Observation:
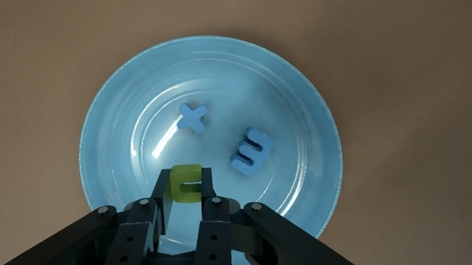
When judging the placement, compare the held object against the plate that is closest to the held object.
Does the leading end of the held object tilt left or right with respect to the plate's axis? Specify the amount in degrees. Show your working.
Leading end at x=187, y=179
10 mm back along its center line: x=186, y=186
If it were straight, that would be at x=185, y=186
The difference has a component of 0.9 px right
At about 1.53 px/mm, that's 0.9 / 1.53 = 0.6 mm
Its back end leans asin(0.6 / 10) = 3° that way, so its leading end points left
Answer: 3° left
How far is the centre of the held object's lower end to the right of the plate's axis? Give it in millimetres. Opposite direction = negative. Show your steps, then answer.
Leading end at x=187, y=179, plate at x=203, y=171
Gap along the axis ≈ 15.2 mm
Pushed straight in, it lands at x=190, y=169
Its miss has a component of 12.9 px left
Scale that way ≈ 1.32 px/mm
Offset = 12.9 / 1.32 = 9.8 mm
Answer: -9.8
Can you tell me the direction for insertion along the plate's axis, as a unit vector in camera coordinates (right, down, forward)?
[0.10, -0.15, 0.98]
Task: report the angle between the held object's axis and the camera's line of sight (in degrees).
27
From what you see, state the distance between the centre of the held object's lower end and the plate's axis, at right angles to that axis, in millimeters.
9.8
